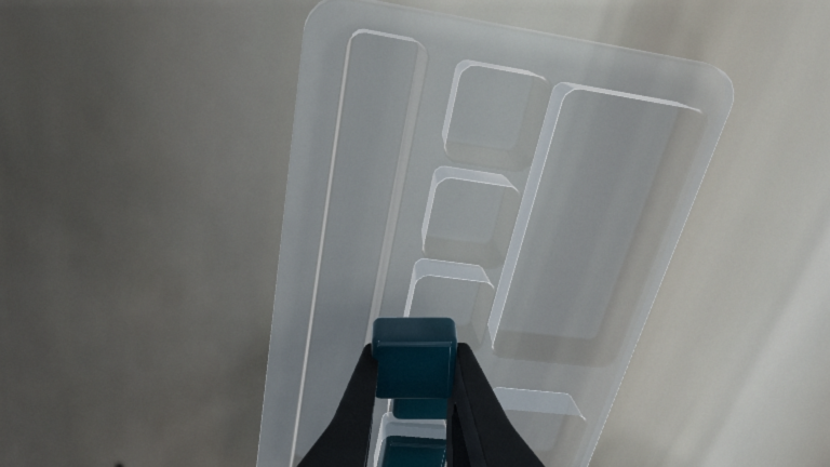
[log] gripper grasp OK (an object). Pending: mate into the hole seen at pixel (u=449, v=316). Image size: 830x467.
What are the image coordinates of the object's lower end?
[413, 344]
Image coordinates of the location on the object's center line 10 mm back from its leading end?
[414, 372]
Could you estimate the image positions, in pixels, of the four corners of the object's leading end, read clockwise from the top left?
[373, 313], [455, 313], [451, 373], [374, 373]
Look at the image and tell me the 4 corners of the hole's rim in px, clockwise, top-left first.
[417, 274], [498, 284], [478, 355], [401, 347]
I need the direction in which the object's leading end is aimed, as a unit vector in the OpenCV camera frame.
[-0.02, -0.54, 0.84]
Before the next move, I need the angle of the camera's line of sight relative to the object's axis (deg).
42°
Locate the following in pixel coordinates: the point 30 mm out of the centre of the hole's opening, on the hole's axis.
[468, 388]
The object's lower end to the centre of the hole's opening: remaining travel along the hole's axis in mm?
11 mm
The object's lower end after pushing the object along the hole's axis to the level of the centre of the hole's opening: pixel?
[409, 319]
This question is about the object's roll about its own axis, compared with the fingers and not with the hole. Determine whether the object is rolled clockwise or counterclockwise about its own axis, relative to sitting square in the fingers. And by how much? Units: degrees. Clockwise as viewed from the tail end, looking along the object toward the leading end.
Counterclockwise, 5°
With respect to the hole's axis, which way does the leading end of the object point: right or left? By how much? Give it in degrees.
Right, 5°
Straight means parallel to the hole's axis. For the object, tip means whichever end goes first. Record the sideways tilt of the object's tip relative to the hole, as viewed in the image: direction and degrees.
Right, 5°
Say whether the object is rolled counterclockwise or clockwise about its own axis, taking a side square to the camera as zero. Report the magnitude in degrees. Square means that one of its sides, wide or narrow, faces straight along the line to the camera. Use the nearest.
Clockwise, 2°
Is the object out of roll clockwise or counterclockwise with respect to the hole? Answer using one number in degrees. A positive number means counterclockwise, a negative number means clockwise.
10
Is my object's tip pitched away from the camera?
No.
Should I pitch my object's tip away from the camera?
Yes.
